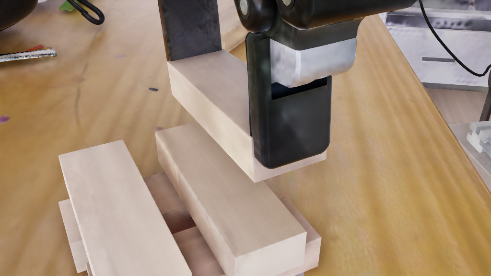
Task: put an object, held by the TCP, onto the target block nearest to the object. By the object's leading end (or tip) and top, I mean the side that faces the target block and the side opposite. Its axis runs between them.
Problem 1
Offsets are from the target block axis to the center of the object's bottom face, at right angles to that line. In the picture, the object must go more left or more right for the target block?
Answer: More left
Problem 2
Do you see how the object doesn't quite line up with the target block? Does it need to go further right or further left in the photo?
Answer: It needs to go further left.
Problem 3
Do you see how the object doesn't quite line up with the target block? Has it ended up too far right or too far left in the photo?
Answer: It's ended up too far right.
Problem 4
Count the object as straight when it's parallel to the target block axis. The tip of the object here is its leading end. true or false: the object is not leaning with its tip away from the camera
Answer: true
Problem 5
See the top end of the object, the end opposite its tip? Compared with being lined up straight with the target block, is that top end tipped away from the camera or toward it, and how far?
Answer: Away from the camera, 5 degrees.
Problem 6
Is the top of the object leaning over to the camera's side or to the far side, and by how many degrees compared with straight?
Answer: To the far side, 5 degrees.
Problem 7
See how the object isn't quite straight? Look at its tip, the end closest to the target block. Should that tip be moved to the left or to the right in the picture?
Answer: Left
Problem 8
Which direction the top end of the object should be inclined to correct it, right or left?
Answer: It should be inclined to the right.
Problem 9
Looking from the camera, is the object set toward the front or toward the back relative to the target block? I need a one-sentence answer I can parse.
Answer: It is set toward the back.
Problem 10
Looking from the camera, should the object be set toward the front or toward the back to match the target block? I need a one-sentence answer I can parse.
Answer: It should be set toward the front.
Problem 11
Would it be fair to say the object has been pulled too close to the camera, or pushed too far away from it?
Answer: pushed
